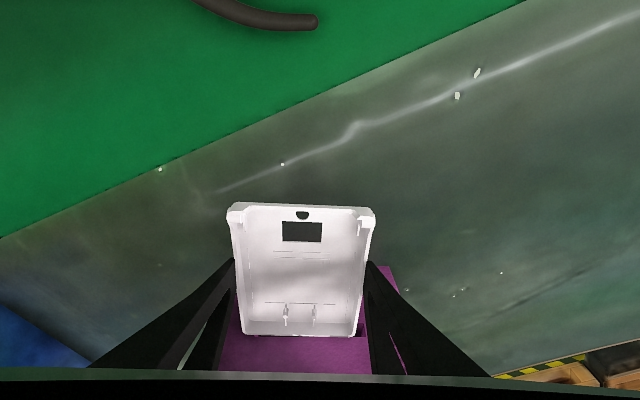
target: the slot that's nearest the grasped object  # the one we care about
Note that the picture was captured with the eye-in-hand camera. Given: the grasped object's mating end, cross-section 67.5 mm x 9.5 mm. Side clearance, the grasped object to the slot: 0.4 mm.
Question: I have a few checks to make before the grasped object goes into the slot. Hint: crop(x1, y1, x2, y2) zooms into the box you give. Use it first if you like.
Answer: crop(140, 70, 420, 350)
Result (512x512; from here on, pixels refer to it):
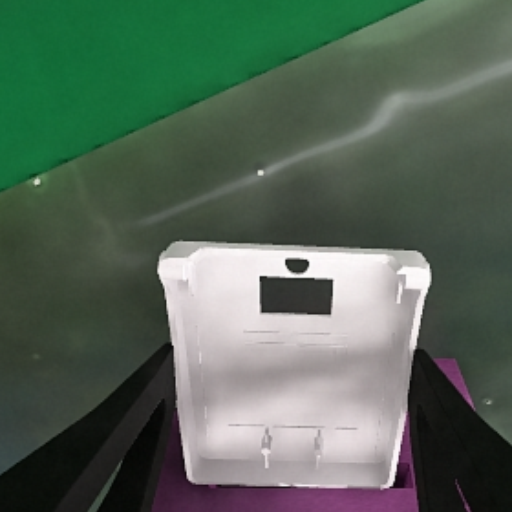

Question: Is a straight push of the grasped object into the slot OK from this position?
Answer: No. Tilt the grasped object's back end 4° away from the viewer, pivoting on its leading end. Shift the grasped object 6.9 mm to the right and 0.7 mm away from the viewer. Then guide it straight in.

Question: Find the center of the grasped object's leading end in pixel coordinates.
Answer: (291, 474)

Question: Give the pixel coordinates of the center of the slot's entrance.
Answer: (312, 474)

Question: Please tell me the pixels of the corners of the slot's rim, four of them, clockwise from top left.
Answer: (214, 461), (409, 462), (414, 488), (208, 487)

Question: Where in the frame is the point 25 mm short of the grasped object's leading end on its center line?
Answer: (292, 423)

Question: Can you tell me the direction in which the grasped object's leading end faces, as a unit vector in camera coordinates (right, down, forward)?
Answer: [-0.05, 0.87, 0.48]

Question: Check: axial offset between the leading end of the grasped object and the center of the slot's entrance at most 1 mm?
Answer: Yes

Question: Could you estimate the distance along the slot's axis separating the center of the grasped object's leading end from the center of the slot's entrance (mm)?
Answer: 0.9 mm

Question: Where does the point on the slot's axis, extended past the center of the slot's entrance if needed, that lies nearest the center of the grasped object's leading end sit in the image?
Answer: (312, 472)

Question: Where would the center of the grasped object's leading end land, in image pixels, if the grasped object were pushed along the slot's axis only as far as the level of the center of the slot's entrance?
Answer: (291, 476)
